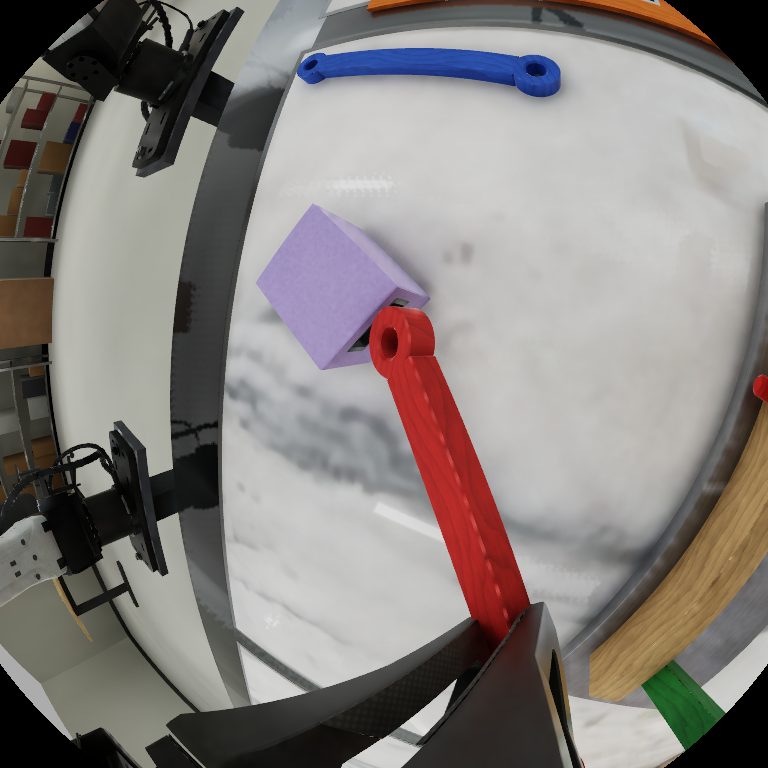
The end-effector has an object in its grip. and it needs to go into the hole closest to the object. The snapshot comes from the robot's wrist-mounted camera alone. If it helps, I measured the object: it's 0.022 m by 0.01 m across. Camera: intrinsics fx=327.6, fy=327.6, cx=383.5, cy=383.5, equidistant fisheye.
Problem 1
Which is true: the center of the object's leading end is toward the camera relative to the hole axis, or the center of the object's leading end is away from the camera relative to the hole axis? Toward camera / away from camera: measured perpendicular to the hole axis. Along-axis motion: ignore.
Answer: Toward
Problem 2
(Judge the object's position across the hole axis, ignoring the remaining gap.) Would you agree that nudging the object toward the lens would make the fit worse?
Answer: Yes
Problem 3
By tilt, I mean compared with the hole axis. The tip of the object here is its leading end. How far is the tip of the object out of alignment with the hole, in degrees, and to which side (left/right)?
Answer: 16.6 degrees, right
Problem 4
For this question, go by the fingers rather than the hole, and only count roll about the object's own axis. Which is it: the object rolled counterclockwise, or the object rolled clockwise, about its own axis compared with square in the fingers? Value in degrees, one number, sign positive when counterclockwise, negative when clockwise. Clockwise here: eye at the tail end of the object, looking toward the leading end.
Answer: 25.5
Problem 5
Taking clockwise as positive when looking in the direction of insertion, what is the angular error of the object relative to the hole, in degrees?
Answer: -24.3°
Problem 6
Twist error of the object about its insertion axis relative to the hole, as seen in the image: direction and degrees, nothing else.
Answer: counterclockwise 24.3°
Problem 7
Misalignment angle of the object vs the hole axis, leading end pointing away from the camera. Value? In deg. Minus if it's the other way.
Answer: 15.3
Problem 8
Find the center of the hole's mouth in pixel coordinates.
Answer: (378, 326)
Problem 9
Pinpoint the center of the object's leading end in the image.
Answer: (389, 315)
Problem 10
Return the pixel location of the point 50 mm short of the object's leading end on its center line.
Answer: (447, 463)
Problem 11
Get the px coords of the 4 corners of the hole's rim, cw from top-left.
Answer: (393, 302), (404, 305), (365, 346), (351, 347)
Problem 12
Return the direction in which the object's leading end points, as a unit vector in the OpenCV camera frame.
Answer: [-0.31, -0.87, 0.38]
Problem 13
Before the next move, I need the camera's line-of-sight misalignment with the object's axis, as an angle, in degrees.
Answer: 56.6 degrees
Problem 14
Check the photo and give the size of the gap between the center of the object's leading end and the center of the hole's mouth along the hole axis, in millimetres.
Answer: 4 mm
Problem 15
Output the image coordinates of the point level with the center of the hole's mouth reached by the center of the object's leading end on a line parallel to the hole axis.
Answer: (381, 306)
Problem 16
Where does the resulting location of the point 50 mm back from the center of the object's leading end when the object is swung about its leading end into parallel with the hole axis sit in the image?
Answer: (492, 435)
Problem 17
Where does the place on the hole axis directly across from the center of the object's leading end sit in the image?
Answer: (385, 334)
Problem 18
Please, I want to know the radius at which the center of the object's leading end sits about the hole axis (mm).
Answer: 14 mm
